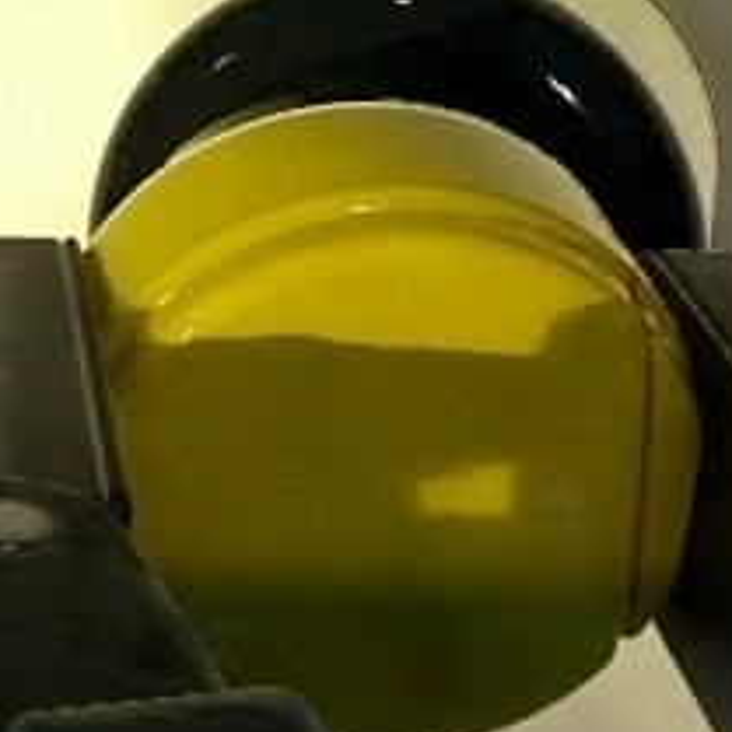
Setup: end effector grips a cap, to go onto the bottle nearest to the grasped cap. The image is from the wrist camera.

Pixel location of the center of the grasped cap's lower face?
[341, 367]
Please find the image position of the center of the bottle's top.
[330, 320]
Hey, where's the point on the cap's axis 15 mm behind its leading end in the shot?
[385, 499]
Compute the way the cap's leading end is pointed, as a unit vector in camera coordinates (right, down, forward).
[-0.02, -0.45, 0.89]
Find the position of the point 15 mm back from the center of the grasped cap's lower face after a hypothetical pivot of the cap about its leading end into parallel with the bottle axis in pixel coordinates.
[304, 414]
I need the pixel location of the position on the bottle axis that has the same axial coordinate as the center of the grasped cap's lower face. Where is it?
[306, 346]
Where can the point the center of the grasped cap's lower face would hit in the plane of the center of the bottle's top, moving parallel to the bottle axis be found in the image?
[363, 340]
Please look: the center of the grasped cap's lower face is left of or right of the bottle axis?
right
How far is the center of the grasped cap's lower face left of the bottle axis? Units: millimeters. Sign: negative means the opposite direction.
-2.3
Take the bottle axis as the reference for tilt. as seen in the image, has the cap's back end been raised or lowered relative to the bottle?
it's been lowered.
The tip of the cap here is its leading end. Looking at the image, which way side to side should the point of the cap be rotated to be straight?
Right
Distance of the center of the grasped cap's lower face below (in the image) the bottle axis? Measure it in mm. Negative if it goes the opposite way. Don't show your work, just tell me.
1.3
